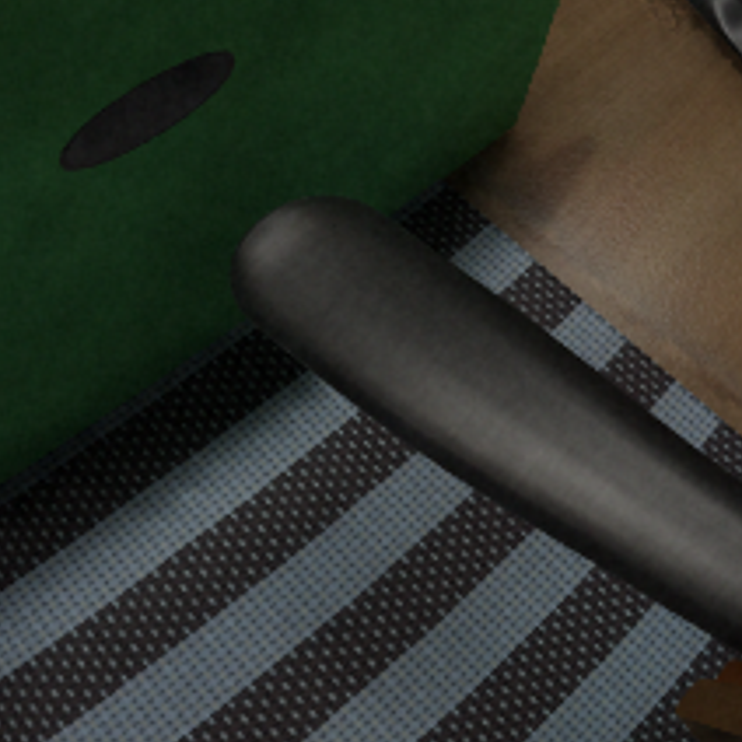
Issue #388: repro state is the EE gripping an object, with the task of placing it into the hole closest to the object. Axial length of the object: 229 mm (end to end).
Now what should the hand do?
Swing the object's back end 6° left and 5° away from the camera, pivoting on its leading end. Move the object 5.8 mm towards the camera. Then slide it straight in.
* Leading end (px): (261, 221)
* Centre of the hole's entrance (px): (150, 110)
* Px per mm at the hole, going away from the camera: 4.8
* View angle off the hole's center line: 57°
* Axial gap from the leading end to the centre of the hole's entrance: 16.8 mm
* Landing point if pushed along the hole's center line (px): (170, 128)
